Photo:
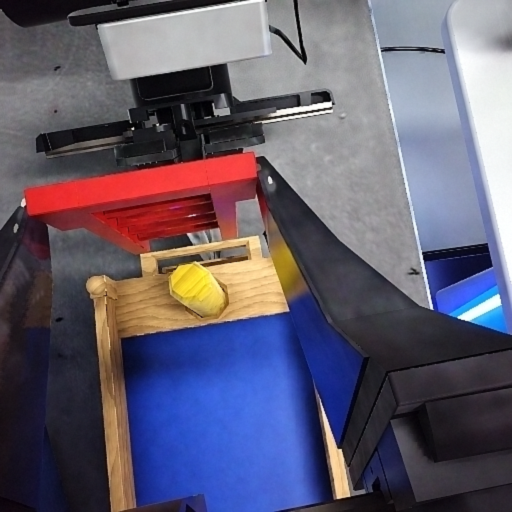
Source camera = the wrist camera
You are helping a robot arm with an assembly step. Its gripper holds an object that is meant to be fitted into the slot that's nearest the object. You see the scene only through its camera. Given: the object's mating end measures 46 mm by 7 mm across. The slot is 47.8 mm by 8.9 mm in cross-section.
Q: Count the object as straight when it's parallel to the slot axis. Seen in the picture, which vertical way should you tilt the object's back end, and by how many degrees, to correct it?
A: Up, 6°
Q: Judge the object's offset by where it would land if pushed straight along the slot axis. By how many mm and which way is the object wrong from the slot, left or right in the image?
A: 2.3 mm left
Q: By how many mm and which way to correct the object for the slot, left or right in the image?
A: 2.3 mm right
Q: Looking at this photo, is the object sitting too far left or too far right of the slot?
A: It's sitting too far left.
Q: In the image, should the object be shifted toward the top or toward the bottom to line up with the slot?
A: Toward the bottom
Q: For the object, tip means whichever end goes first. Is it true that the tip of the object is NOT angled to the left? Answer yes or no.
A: no
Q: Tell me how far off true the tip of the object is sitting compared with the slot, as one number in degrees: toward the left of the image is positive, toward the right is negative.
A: 4°
